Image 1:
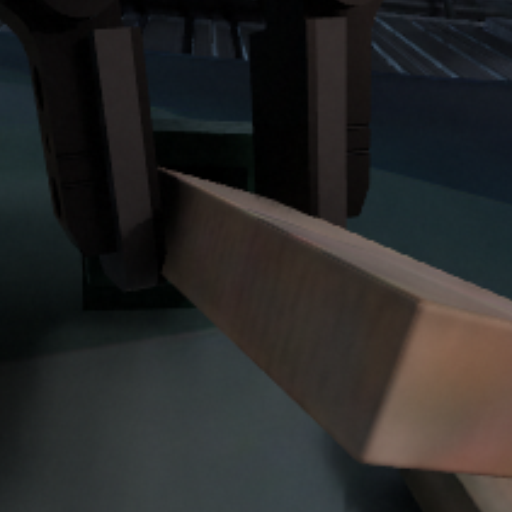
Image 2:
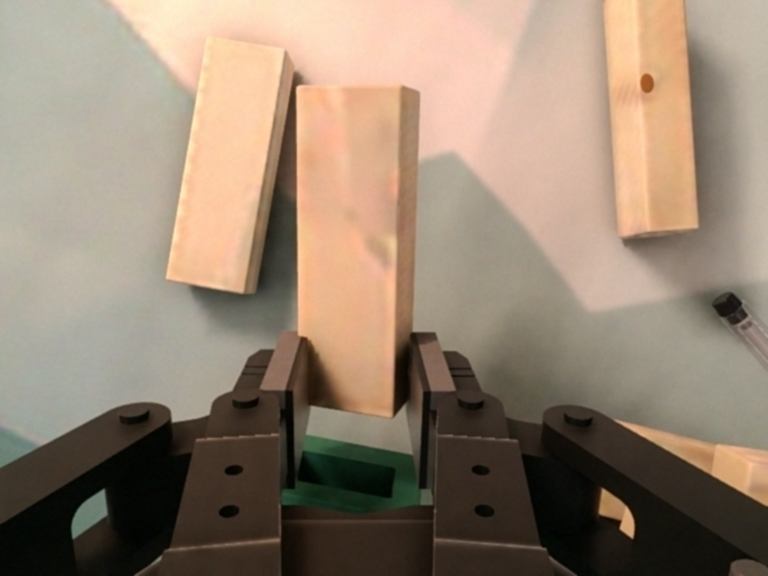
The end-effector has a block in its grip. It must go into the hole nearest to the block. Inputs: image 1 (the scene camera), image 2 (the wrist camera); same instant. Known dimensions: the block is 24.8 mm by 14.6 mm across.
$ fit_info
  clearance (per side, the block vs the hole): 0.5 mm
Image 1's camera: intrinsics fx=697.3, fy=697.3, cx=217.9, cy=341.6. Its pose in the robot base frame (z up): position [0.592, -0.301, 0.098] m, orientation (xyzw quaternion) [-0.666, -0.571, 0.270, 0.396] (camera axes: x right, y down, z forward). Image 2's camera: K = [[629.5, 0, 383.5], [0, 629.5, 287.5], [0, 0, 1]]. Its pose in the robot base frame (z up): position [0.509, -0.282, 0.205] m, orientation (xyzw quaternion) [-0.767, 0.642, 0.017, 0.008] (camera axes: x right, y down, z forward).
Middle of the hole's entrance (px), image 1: [185, 203]
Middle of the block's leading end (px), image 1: [206, 223]
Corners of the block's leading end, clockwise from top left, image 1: [153, 165], [278, 200], [254, 275], [131, 247]
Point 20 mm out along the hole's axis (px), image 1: [204, 224]
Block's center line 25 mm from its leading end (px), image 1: [263, 258]
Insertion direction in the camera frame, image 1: [-0.22, -0.36, 0.91]
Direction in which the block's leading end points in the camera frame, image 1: [-0.35, -0.36, 0.86]
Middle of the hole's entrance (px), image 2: [345, 473]
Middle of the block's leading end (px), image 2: [355, 401]
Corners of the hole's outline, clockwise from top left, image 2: [302, 450], [395, 468], [392, 498], [289, 479]
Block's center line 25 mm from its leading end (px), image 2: [356, 304]
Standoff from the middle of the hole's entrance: 20 mm
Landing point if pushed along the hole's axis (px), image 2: [343, 473]
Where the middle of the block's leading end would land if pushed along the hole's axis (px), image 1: [187, 202]

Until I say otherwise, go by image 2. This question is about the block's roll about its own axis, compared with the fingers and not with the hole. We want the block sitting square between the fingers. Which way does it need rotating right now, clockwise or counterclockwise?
It needs rotating counterclockwise, by 21°.

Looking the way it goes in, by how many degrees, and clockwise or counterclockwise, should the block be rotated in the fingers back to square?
It should be rotated 21° counterclockwise back to square.

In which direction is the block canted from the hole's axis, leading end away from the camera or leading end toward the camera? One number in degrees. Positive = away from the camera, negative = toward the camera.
-1

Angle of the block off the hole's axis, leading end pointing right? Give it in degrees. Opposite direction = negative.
8

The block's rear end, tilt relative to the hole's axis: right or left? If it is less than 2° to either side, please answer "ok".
Left

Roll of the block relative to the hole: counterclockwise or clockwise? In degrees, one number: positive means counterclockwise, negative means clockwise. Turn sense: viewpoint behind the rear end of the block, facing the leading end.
-15

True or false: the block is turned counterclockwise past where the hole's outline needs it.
False

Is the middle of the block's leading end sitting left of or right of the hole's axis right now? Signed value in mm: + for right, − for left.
0
